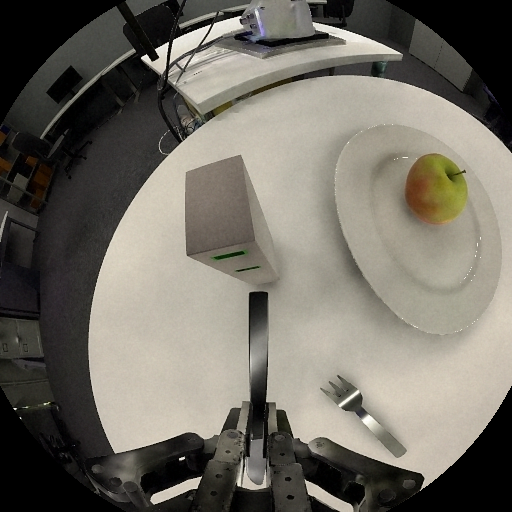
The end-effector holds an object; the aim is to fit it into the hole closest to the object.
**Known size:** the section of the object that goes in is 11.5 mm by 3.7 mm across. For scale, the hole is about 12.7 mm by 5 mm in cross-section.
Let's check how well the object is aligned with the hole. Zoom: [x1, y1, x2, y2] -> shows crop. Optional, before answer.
[190, 230, 320, 360]
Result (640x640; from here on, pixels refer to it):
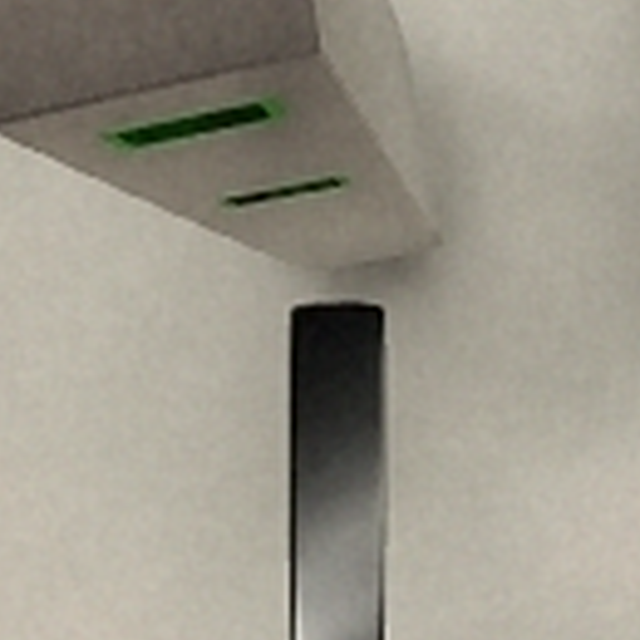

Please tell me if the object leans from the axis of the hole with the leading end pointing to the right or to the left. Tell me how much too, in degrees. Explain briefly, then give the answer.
Leading end at (337,303)
30 mm back along its center line: (335,545)
If it were straight, that would be at (378,555)
The difference has a component of 40.7 px to the left
At about 8.52 px/mm, that's 40.7 / 8.52 = 4.8 mm
Its back end leans asin(4.8 / 30) = 9° that way, so its leading end points to the right
=> right, 9 deg

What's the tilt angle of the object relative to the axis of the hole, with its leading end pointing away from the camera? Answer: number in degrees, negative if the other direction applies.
-12

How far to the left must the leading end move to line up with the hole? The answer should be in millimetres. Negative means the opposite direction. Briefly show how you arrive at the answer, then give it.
Leading end at (337,303), hole at (284,192)
Gap along the axis ≈ 13.6 mm
Pushed straight in, it lands at (319,190)
Its miss has a component of 34.2 px to the right
Scale that way ≈ 8.5 px/mm
Offset = 34.2 / 8.5 = 4.0 mm
=> 4.0

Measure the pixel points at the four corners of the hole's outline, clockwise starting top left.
(226,199), (333,178), (341,185), (238,205)

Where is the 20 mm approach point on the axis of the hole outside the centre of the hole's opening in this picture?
(310,362)

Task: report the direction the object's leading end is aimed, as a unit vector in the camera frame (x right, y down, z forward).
[0.01, -1.00, 0.06]
